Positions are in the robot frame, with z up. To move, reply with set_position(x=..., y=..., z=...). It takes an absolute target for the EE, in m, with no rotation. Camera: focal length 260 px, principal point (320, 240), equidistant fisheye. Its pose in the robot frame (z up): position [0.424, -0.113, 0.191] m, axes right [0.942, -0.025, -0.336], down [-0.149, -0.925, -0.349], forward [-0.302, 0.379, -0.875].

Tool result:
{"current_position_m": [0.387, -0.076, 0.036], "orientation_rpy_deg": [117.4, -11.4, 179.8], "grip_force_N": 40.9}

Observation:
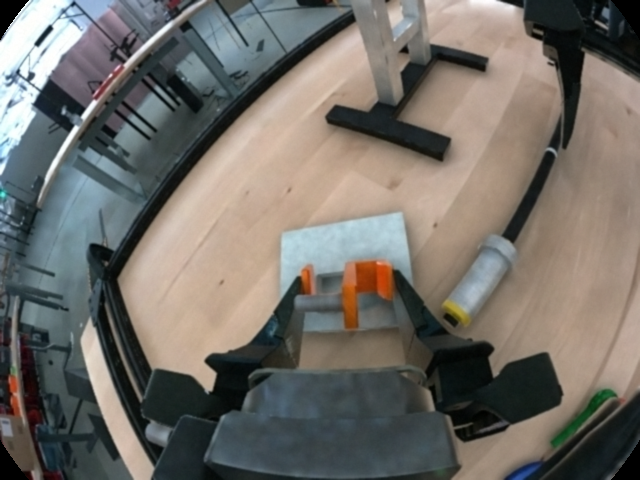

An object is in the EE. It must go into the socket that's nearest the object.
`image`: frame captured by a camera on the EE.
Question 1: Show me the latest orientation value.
[117.4, -11.4, 179.8]

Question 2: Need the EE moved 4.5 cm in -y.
set_position(x=0.387, y=-0.121, z=0.036)
